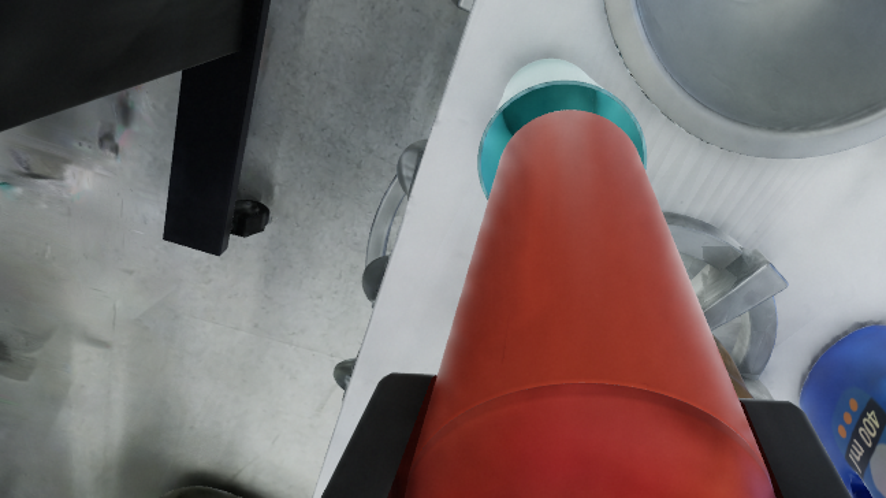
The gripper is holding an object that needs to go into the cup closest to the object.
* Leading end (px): (569, 177)
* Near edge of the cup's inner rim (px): (544, 86)
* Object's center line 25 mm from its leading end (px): (571, 227)
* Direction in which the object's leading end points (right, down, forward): [0.06, -0.44, 0.90]
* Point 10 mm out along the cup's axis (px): (565, 179)
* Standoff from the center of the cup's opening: 0.0242 m
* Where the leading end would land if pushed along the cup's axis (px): (561, 145)
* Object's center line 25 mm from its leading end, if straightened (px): (580, 225)
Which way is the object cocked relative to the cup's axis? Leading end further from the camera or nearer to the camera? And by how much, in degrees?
0.3° nearer
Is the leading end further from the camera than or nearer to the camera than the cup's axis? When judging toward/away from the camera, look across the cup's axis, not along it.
Nearer
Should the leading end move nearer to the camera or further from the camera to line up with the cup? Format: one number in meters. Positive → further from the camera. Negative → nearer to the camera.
0.0061
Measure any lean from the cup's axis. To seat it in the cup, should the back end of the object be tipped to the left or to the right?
right
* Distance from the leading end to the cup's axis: 0.0062 m
